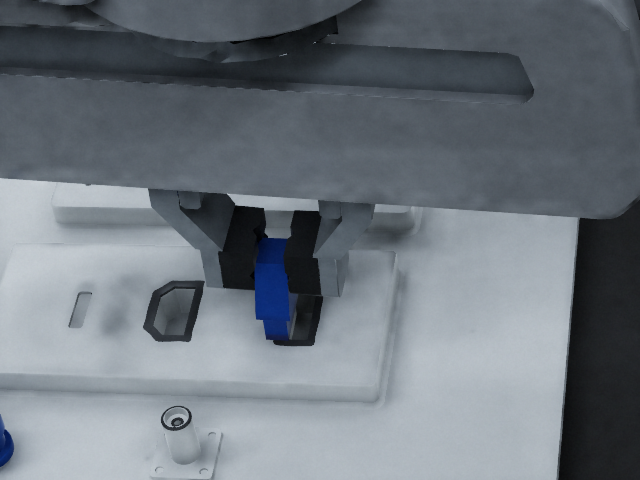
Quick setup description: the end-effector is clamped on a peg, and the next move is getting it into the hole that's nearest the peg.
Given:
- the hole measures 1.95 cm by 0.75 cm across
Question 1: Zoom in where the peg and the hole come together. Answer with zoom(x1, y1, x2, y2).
zoom(200, 230, 350, 380)
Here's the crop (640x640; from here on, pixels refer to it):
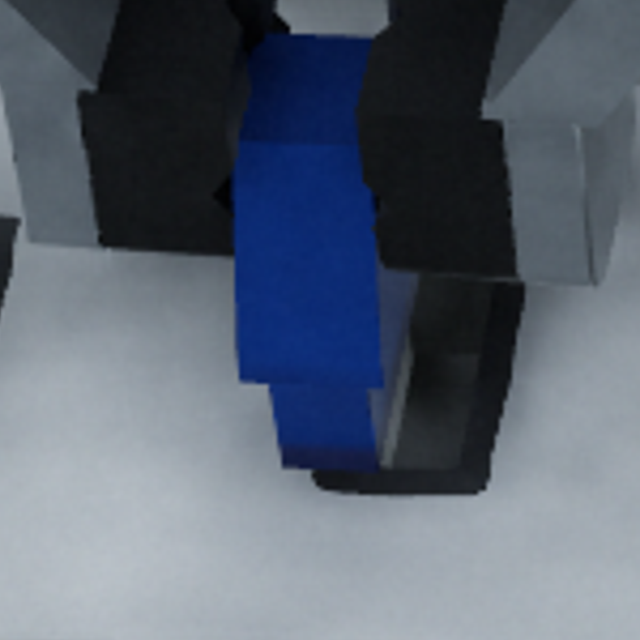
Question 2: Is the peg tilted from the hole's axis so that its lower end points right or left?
Left
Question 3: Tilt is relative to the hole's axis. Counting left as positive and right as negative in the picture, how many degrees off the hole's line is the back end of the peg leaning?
-2.4°
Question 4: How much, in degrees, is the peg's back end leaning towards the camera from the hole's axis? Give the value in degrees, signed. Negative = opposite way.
-0.5
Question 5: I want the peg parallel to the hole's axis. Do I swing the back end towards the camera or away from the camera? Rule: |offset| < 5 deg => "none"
none
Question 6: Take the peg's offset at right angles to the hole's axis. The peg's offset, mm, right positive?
-5 mm
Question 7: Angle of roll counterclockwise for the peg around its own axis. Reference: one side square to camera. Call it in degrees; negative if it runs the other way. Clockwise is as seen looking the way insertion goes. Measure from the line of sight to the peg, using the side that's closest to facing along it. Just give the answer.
-14.9
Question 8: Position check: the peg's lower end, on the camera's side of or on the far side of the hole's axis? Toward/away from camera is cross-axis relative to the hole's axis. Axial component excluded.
Camera's side
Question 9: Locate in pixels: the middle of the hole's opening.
x=425, y=357
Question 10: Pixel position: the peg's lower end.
x=352, y=366
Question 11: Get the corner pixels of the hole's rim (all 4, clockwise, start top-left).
x=392, y=246, x=502, y=249, x=458, y=470, x=346, y=467
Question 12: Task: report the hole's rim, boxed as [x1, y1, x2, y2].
[346, 246, 502, 470]
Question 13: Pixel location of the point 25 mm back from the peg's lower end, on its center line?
x=313, y=103
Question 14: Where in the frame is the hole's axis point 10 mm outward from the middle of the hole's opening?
x=405, y=256
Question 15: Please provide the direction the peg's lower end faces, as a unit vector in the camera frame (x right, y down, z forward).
[0.08, 0.70, 0.71]
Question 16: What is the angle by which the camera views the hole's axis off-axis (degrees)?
42.2 deg
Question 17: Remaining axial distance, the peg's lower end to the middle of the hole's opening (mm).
1 mm
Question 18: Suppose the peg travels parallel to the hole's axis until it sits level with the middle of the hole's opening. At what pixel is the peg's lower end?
x=354, y=379
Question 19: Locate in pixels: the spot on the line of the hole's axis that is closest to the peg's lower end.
x=422, y=343
